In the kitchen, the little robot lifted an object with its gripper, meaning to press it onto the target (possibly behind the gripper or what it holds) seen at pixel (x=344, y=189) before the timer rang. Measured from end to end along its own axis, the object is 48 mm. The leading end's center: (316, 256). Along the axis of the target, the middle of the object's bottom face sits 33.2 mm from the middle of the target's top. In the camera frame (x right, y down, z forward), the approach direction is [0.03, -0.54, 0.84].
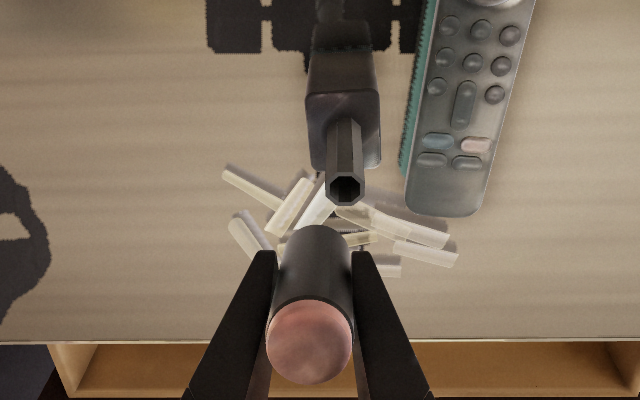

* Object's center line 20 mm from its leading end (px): (313, 287)
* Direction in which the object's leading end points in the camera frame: [0.02, -0.25, 0.97]
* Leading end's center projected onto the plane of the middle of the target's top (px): (320, 189)
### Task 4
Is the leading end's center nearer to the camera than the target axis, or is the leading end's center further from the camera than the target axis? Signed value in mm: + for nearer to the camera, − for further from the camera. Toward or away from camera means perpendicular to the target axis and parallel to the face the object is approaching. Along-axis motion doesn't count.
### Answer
0
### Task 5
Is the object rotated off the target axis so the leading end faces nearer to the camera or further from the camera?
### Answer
Further
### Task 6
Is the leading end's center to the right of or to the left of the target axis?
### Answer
Left
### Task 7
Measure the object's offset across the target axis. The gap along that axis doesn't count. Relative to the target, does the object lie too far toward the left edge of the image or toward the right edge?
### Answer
It lies too far toward the left edge.
